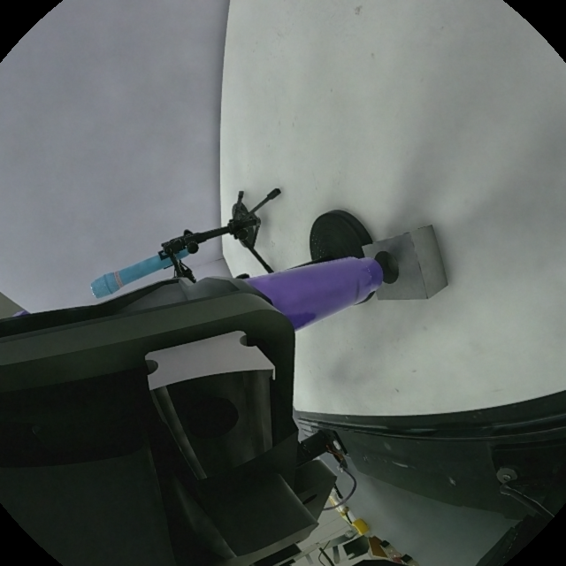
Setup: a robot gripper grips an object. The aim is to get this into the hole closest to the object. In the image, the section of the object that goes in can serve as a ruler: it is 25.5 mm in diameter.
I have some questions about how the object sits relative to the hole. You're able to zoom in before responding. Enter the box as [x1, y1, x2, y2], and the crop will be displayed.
[270, 220, 430, 380]
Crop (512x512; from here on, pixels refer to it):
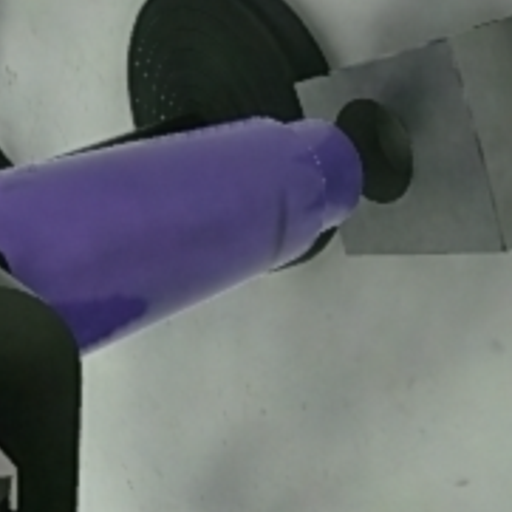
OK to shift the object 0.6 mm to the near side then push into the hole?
No. That move goes the wrong way. Swing the object's back end 2 degrees toward the bottom of the picture and 16 degrees to the far side, pivoting on its leading end. Move the object 0.6 mm to the far side. Then slide it straight in.
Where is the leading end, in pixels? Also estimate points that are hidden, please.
[318, 172]
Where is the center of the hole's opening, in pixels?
[371, 151]
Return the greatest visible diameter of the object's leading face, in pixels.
110 px
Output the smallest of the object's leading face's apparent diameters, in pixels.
88 px
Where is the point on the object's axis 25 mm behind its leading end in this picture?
[253, 194]
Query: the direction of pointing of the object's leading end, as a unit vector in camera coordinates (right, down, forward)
[0.79, -0.21, 0.57]
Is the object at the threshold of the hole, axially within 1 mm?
no
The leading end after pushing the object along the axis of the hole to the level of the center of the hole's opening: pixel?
[372, 149]
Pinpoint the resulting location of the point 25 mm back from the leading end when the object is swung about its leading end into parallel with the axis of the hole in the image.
[236, 207]
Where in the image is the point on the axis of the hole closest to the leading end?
[318, 175]
